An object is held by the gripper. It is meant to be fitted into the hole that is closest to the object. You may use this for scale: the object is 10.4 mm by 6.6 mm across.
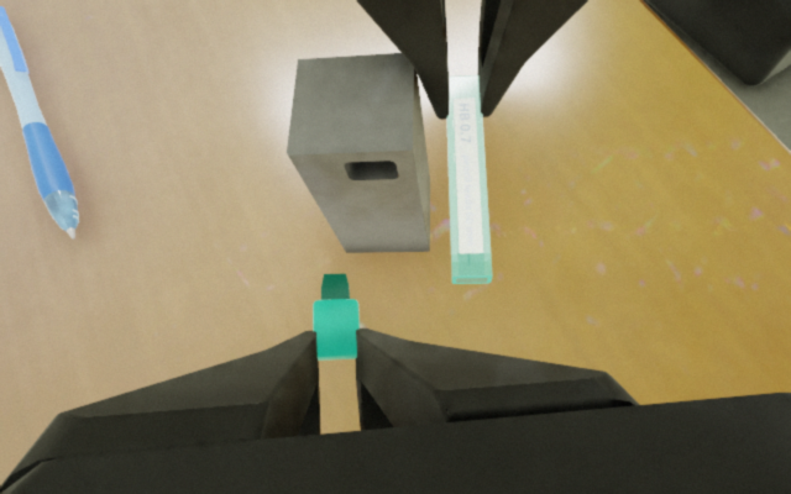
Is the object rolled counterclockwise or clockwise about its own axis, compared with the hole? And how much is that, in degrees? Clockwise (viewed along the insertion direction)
13 deg clockwise
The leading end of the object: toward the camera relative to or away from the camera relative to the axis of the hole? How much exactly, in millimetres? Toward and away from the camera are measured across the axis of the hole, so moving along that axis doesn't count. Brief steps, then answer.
Leading end at [334, 275], hole at [371, 171]
Gap along the axis ≈ 27.3 mm
Pushed straight in, it lands at [342, 173]
Its miss has a component of 5.1 px away from the camera
Scale that way ≈ 1.93 px/mm
Offset = 5.1 / 1.93 = 2.6 mm
Answer: 2.6 mm away
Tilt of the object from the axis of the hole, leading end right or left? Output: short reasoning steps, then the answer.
Leading end at [334, 275]
10 mm back along its center line: [335, 316]
If it were straight, that would be at [331, 316]
The difference has a component of 4.3 px right
At about 4.38 px/mm, that's 4.3 / 4.38 = 1.0 mm
Its rear end leans asin(1.0 / 10) = 6° that way, so its leading end points left
Answer: left
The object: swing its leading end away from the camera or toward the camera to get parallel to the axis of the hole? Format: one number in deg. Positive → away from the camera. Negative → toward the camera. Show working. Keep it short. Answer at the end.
If it were straight, the object would be seen about 72° from end-on
It's seen about 71° from end-on
Its rear end leans 72 - 71 = 1° toward the camera, so its leading end points away from the camera
Answer: -1
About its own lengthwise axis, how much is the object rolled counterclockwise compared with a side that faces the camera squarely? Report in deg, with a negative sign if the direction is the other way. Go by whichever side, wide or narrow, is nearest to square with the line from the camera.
-1
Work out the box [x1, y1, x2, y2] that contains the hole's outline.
[342, 160, 399, 180]
